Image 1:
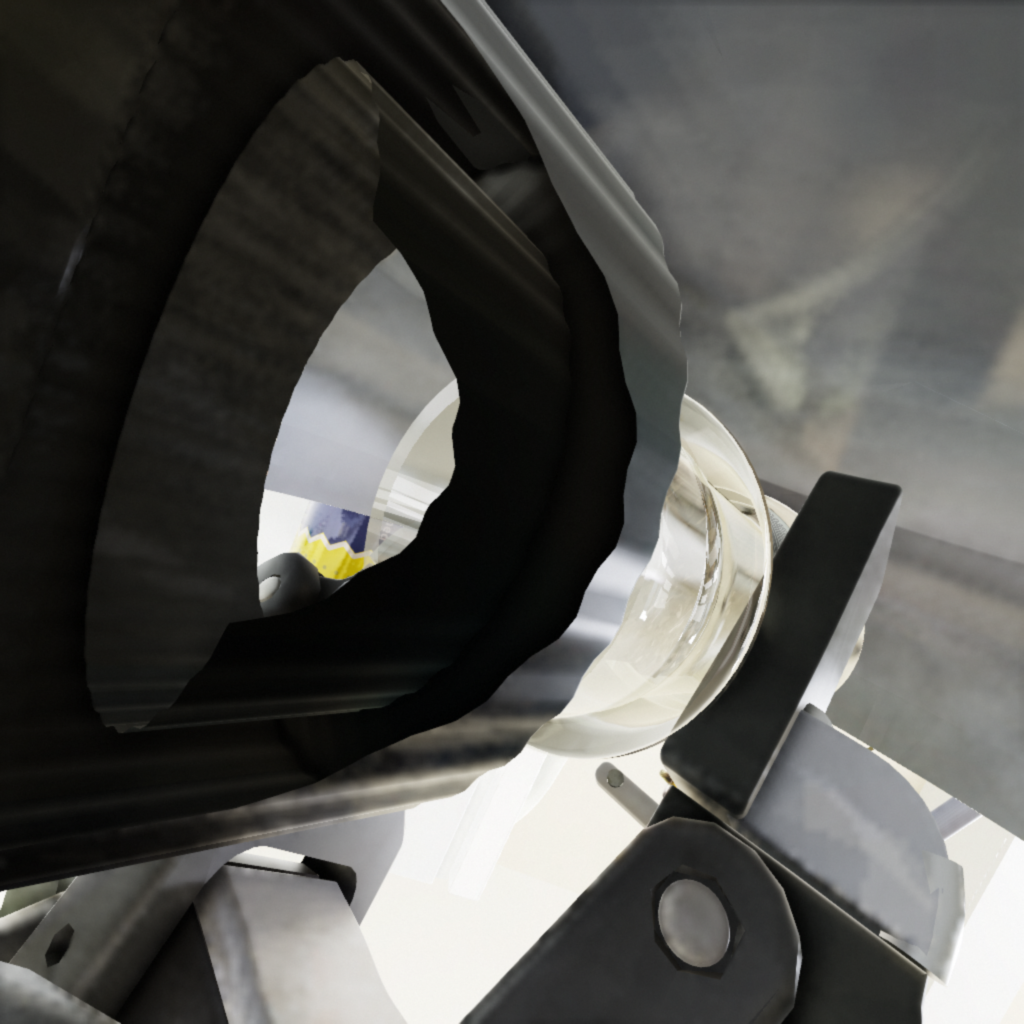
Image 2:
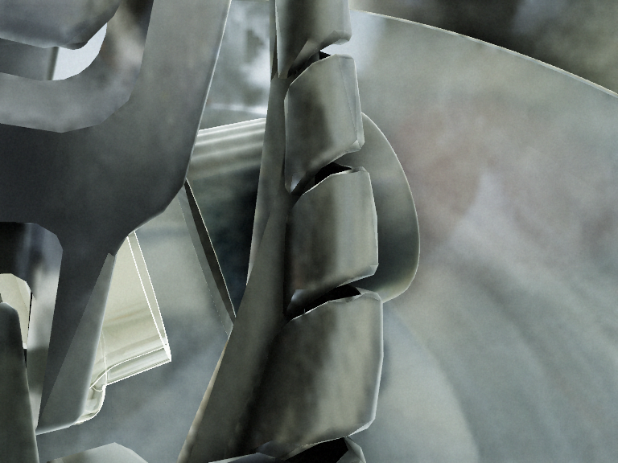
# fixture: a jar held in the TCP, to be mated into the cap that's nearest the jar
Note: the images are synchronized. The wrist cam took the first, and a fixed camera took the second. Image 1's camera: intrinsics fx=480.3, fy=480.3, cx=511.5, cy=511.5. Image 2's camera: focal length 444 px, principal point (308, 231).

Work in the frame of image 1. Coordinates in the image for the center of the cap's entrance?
(386, 457)
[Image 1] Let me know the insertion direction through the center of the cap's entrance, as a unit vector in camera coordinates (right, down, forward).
[-0.64, -0.22, -0.73]
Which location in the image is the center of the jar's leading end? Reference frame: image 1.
(475, 522)
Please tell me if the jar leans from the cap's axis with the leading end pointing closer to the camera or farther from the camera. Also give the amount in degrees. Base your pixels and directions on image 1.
closer, 1°
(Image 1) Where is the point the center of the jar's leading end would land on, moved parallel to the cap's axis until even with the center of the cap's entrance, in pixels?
(373, 492)
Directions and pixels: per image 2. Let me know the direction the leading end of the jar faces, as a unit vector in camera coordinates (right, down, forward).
[0.91, -0.28, 0.31]
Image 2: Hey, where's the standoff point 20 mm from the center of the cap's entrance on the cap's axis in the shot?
(90, 295)
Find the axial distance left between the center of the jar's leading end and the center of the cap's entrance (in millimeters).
10.5 mm
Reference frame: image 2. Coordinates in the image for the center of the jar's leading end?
(142, 267)
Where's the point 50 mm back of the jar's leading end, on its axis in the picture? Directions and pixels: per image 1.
(680, 590)
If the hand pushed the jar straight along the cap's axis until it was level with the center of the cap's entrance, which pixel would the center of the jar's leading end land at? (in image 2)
(202, 247)
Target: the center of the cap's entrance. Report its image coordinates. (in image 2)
(204, 256)
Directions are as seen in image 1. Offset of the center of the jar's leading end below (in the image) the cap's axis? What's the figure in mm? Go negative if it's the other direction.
2.7
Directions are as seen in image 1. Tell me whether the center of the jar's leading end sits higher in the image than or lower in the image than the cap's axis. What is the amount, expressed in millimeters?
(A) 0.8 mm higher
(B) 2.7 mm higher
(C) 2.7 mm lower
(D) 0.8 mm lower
C
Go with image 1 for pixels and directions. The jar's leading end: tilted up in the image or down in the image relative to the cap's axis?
up
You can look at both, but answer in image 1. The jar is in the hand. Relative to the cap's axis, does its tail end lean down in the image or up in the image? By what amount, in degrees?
down, 2°
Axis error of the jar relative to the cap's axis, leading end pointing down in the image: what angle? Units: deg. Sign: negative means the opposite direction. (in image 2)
2
